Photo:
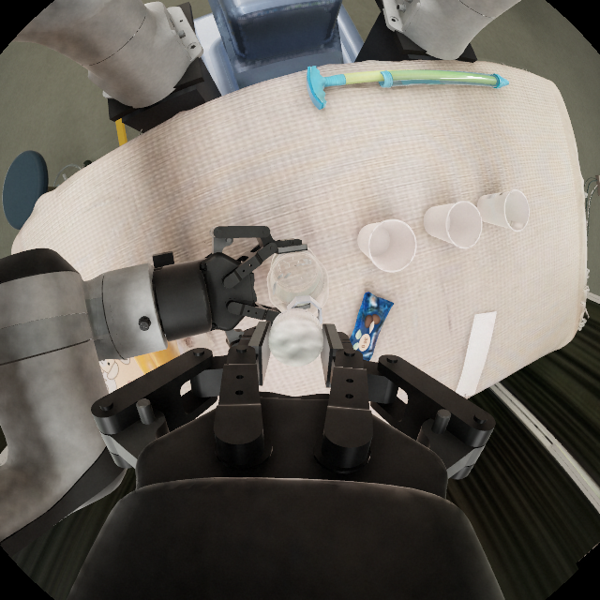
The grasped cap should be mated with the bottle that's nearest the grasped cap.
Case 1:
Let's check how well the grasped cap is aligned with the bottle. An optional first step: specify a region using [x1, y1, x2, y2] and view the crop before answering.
[250, 270, 360, 380]
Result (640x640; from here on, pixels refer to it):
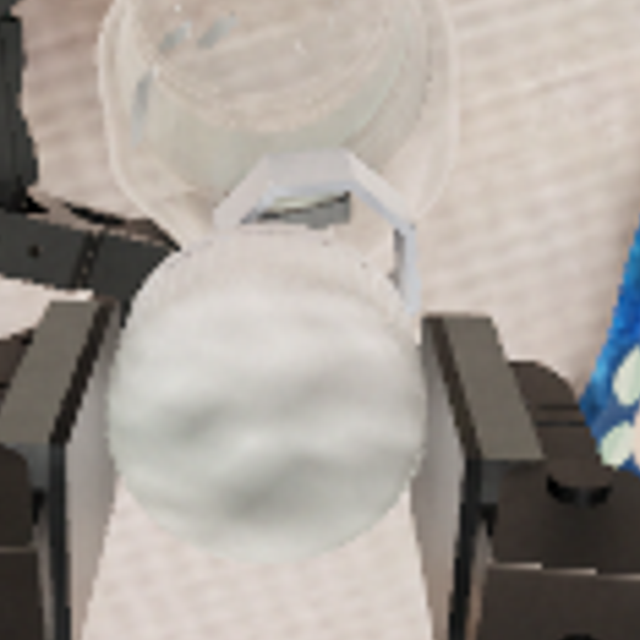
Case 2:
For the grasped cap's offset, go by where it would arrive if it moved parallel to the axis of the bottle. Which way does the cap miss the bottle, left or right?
left
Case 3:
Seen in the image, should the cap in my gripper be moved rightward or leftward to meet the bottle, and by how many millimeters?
Rightward, 7.1 mm
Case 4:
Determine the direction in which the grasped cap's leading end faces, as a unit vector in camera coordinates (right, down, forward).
[0.00, -0.27, 0.96]
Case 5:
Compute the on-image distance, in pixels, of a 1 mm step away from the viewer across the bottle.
7.6
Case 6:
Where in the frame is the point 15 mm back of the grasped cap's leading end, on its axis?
(266, 421)
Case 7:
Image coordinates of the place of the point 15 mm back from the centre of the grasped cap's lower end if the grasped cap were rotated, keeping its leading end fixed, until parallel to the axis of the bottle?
(275, 426)
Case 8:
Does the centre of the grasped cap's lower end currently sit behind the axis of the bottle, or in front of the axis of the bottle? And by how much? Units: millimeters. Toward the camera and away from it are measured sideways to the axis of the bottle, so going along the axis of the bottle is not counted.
In front, 1.5 mm
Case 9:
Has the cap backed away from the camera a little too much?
No
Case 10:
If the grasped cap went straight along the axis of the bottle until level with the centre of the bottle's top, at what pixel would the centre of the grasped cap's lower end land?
(259, 275)
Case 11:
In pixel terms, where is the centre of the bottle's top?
(318, 277)
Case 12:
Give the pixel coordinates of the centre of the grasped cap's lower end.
(268, 362)
